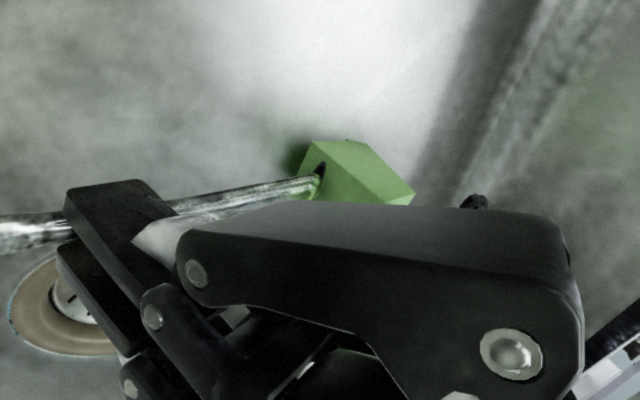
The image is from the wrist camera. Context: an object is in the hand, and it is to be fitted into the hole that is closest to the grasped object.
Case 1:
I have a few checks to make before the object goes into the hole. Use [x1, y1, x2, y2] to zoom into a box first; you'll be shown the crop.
[180, 70, 390, 280]
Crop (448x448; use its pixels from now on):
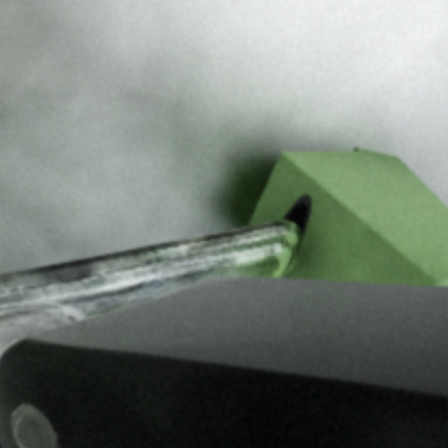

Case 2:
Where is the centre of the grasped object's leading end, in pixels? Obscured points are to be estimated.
(294, 257)

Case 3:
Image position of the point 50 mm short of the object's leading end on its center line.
(126, 282)

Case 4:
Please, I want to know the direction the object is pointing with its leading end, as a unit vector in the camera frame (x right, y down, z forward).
[0.63, -0.12, 0.77]

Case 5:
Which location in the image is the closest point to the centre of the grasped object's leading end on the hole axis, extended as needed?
(279, 243)

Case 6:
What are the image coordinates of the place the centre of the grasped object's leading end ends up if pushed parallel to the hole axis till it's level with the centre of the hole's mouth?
(300, 256)

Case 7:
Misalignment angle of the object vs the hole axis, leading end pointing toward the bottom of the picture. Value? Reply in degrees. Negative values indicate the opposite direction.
1.2

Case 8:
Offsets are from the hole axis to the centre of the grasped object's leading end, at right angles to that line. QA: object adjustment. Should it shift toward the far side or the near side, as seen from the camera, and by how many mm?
Far side, 4.1 mm
